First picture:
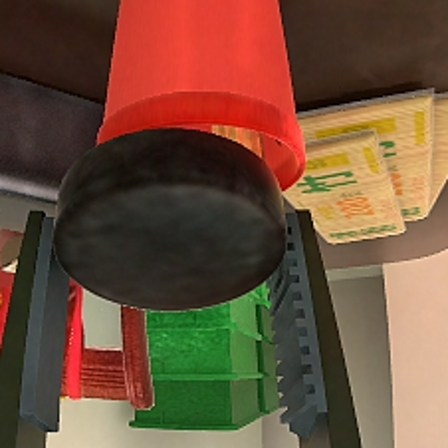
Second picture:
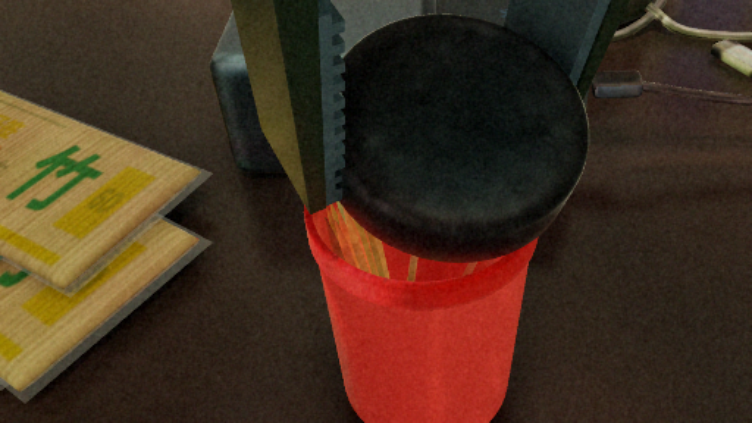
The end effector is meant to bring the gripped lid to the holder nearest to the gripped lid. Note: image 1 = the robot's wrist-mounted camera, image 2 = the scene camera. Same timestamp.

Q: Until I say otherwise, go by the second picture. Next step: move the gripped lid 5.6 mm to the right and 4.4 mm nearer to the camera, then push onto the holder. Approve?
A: Not yet. That move goes the wrong way. Tilt the gripped lid's back end 9.4° to the left and 17.9° further from the camera, pivoting on its leading end. Shift the gripped lid 5.6 mm to the left and 4.4 mm nearer to the camera. Then push it straight on.
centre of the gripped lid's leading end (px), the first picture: [170, 213]
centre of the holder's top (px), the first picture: [200, 174]
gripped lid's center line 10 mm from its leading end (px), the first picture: [170, 249]
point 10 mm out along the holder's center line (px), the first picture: [200, 214]
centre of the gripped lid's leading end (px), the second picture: [447, 147]
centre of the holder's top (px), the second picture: [421, 196]
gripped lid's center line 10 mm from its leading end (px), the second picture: [456, 118]
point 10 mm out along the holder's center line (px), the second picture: [420, 160]
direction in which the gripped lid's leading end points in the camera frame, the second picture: [-0.09, 0.47, 0.88]
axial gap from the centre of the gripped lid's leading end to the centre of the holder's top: 9.8 mm
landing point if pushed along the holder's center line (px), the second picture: [447, 182]
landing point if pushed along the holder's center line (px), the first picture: [170, 175]
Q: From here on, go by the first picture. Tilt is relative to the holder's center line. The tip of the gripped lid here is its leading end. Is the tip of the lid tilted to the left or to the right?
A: The tip is tilted to the left.
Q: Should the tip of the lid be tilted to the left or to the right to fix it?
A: The tip should be tilted to the right.
